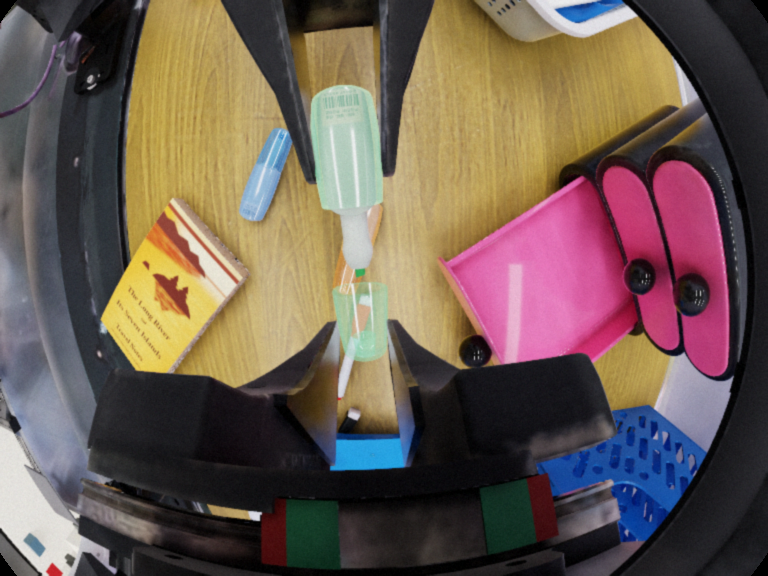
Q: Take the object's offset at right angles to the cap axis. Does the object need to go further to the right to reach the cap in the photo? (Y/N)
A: N
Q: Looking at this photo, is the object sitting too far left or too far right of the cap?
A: It's sitting too far right.
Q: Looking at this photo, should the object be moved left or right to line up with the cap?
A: It should be moved left.
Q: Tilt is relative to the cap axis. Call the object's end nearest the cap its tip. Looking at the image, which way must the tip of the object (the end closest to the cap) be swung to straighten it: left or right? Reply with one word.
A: left
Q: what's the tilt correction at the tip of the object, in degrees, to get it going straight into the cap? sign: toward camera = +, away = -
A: +3°
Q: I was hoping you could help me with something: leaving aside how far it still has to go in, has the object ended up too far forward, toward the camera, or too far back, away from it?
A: back
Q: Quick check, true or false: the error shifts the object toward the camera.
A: False
